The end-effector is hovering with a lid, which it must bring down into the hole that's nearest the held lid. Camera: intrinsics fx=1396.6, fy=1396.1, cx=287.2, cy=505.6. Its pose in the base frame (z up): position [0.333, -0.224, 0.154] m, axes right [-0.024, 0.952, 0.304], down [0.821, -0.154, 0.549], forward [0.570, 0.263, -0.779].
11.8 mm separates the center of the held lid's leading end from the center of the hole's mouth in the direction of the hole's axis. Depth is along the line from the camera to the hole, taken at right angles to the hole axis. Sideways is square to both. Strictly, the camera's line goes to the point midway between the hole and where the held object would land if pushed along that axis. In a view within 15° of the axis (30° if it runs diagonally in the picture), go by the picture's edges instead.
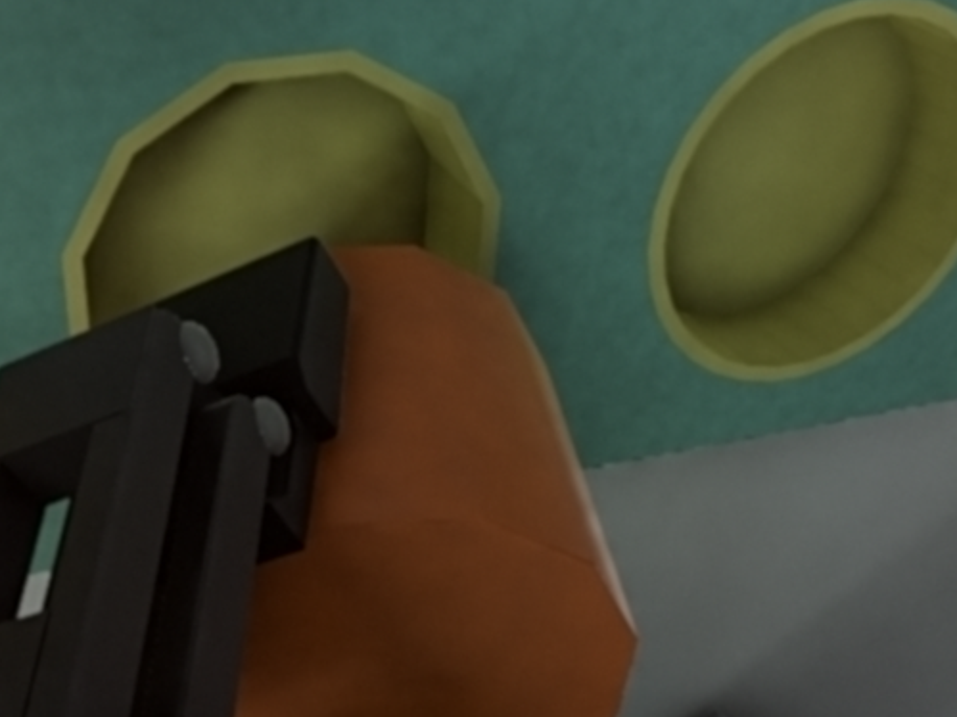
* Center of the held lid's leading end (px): (348, 411)
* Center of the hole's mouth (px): (290, 281)
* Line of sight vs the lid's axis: 39°
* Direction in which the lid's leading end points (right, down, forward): [-0.07, -0.68, 0.73]
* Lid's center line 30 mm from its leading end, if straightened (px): (457, 572)
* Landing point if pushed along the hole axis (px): (313, 360)
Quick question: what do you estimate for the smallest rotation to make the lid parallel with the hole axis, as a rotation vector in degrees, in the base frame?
[-13, -8, 0]
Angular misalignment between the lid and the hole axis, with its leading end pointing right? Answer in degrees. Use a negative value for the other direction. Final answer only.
16
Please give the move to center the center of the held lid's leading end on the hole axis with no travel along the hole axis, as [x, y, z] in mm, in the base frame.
[-10.4, -3.1, 0.0]
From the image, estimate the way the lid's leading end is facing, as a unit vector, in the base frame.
[-0.13, 0.23, -0.96]
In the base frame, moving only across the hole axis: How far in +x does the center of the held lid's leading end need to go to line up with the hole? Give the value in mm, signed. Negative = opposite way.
-10.4
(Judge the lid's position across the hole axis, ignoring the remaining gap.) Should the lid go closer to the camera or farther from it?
Closer
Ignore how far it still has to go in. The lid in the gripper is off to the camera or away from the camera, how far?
Away from the camera, 10.5 mm.
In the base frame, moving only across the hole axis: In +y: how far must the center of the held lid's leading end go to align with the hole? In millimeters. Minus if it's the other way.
-3.1
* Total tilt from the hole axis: 16°
